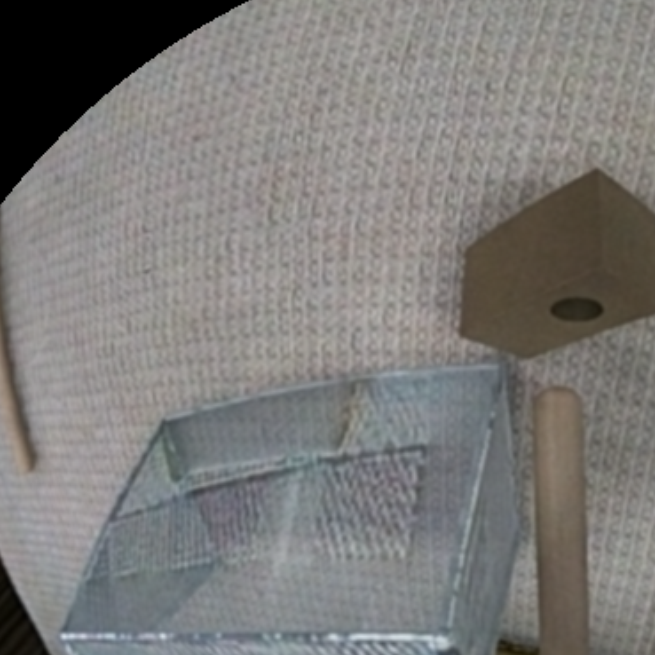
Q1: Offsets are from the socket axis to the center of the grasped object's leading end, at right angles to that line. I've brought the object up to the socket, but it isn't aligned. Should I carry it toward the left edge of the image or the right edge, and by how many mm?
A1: The right edge, 6.3 mm
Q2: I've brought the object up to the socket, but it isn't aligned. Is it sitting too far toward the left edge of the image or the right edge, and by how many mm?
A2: The left edge, 6.3 mm
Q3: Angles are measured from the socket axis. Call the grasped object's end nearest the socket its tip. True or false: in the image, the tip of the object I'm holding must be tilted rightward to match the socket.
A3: True
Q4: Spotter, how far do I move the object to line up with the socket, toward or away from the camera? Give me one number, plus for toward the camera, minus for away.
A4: +4.4 mm
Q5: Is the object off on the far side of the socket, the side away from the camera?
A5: Yes
